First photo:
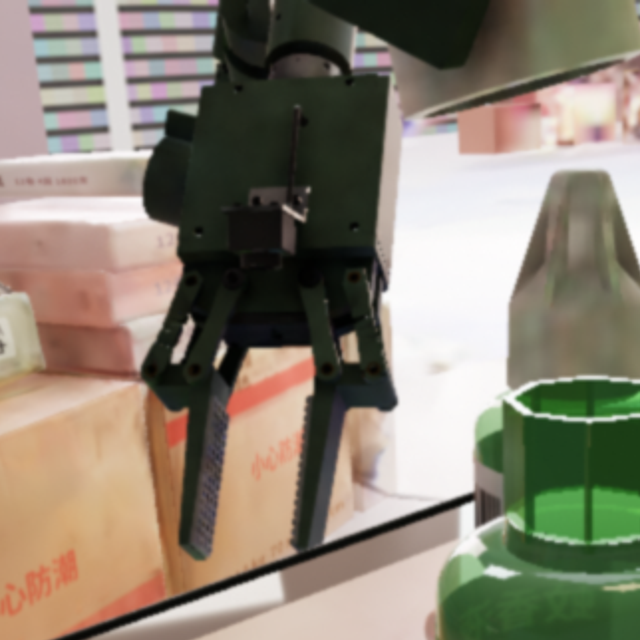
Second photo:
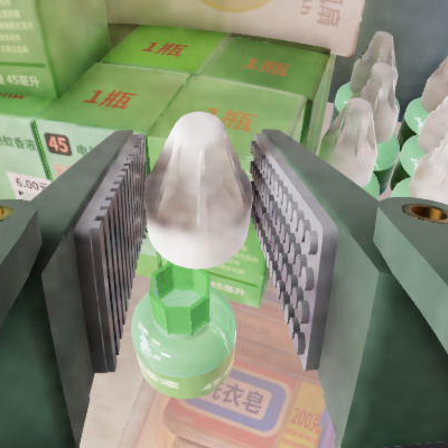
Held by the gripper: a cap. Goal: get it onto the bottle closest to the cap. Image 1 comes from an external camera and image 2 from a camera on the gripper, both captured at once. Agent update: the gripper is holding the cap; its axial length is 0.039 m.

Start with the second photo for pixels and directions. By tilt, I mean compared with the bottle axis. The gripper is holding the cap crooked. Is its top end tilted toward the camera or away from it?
toward
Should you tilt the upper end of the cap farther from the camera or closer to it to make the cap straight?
farther
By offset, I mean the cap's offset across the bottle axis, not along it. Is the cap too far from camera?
No
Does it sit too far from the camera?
No.
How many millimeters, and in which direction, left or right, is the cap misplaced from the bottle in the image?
6 mm, right
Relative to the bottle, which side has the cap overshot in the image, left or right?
Right
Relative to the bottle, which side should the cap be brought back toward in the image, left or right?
Left
